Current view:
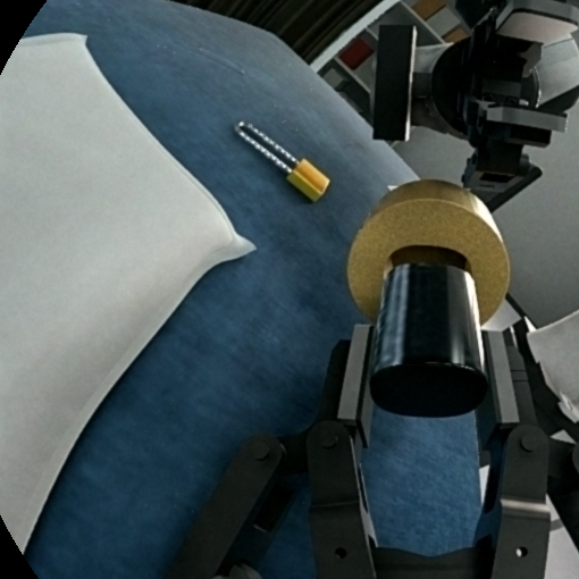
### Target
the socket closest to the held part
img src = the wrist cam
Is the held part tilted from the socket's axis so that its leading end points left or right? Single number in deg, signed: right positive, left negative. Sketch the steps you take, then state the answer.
Leading end at (428, 294)
30 mm back along its center line: (428, 348)
If it were straight, that would be at (426, 339)
The difference has a component of 2.7 px right
At about 2.88 px/mm, that's 2.7 / 2.88 = 0.9 mm
Its rear end leans asin(0.9 / 30) = 2° that way, so its leading end points left
So: -2

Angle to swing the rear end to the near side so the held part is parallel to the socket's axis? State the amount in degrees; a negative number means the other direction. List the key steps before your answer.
If it were straight, the held part would be seen about 31° from end-on
It's seen about 40° from end-on
Its rear end leans 40 - 31 = 9° to the far side, so its leading end points to the near side
So: 9
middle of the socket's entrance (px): (427, 279)
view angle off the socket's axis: 29°
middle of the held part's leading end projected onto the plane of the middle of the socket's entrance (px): (428, 278)
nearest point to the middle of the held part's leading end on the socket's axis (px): (426, 295)
